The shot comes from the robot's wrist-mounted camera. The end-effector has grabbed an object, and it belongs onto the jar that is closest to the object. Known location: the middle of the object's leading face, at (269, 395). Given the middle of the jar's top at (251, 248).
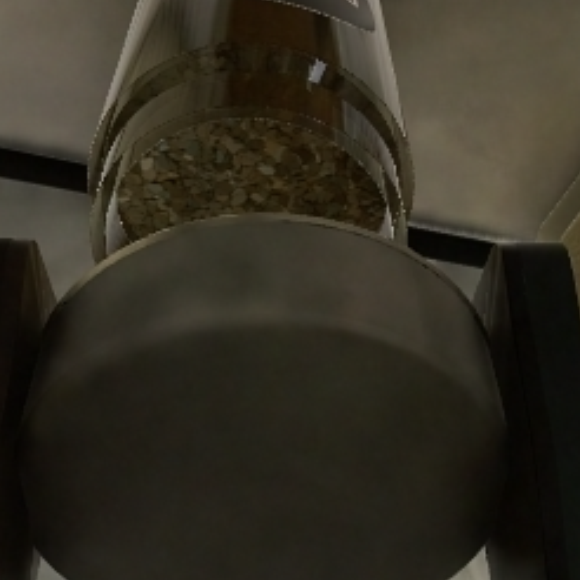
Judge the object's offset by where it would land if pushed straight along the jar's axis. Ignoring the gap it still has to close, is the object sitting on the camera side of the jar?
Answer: Yes

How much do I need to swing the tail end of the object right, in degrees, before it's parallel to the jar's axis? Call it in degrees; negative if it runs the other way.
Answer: -1

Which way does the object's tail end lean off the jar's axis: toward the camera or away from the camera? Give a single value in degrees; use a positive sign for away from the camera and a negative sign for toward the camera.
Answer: 3

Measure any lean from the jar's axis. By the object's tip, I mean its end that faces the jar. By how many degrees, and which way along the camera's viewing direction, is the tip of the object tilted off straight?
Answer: 3° toward the camera

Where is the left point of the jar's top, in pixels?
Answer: (88, 242)

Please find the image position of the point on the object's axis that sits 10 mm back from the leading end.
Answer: (268, 473)

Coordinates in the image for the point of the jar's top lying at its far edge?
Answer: (248, 367)

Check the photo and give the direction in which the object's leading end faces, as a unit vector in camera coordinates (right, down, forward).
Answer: [-0.08, -0.62, 0.78]

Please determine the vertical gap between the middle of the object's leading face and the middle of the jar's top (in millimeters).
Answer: 29.2 mm

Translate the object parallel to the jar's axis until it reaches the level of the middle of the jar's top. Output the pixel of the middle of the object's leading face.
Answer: (272, 232)
